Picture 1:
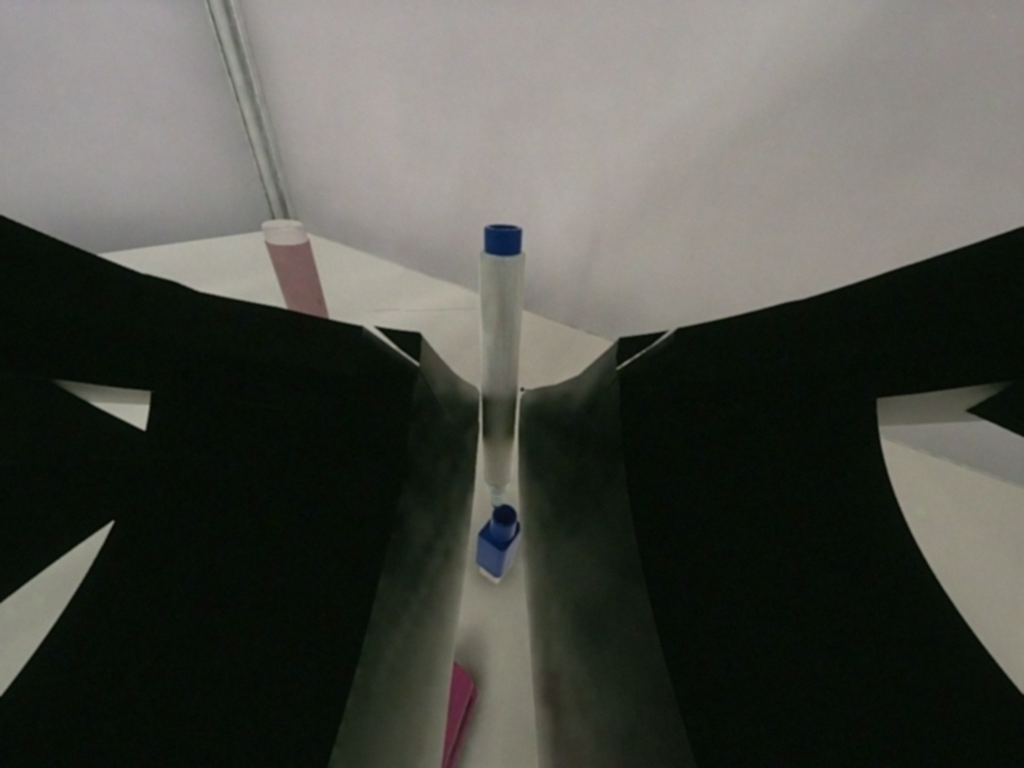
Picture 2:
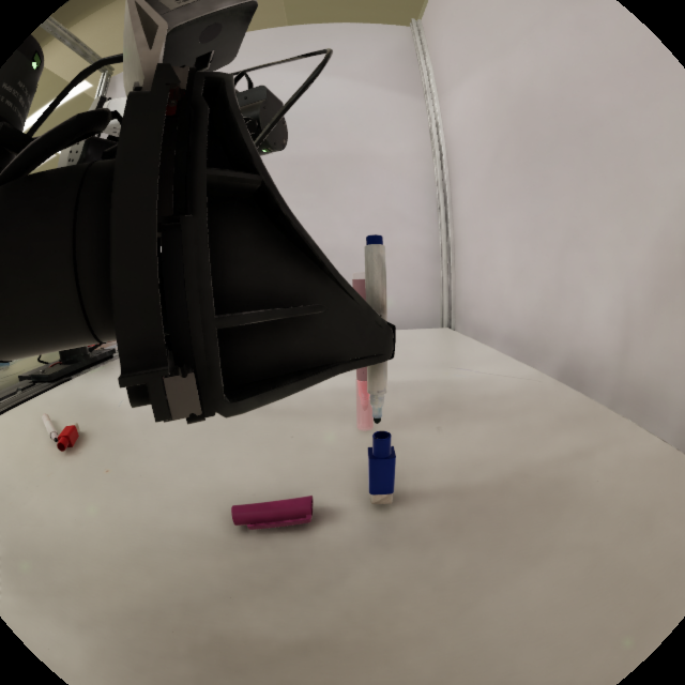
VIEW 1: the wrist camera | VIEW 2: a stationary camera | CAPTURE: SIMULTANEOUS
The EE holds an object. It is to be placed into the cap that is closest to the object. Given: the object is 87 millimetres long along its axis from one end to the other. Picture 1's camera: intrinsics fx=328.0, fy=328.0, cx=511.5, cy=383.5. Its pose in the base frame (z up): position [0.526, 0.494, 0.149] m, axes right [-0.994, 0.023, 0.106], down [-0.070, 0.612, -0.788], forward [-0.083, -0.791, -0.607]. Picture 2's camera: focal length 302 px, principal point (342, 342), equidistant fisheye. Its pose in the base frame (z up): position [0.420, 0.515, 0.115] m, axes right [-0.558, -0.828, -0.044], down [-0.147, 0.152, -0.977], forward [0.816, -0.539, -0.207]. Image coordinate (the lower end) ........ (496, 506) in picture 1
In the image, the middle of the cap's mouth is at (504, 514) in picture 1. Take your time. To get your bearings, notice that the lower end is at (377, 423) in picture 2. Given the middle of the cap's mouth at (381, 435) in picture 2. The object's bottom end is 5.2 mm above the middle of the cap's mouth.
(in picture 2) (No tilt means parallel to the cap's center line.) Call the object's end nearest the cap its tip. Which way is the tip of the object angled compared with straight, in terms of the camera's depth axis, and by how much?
Toward the camera, 5°
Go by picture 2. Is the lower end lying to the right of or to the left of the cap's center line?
left
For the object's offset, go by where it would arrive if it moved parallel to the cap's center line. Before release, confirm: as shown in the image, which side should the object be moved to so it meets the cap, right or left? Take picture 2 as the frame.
Right
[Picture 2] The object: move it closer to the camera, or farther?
Closer
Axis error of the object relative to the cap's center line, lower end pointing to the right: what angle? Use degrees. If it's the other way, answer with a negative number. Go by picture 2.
-1
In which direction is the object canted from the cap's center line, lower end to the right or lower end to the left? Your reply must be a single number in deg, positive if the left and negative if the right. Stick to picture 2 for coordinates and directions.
1
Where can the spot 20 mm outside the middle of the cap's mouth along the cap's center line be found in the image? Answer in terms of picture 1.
(510, 480)
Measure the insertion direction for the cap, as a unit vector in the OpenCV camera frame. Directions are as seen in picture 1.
[-0.11, 0.79, 0.61]
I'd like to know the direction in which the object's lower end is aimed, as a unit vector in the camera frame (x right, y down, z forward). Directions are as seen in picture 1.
[-0.04, 0.83, 0.56]
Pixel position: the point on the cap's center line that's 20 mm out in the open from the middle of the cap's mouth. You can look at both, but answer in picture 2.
(382, 396)
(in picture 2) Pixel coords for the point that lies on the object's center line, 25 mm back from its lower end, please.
(377, 372)
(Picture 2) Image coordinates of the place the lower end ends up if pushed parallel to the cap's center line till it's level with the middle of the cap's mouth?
(377, 432)
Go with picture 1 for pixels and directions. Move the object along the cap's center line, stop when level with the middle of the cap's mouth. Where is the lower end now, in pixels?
(495, 515)
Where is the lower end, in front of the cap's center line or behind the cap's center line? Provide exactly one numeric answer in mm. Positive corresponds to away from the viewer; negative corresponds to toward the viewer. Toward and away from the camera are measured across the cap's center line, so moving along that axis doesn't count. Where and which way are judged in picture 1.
-0.7
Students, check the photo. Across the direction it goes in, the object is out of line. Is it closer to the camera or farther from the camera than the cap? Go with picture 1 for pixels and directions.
Closer
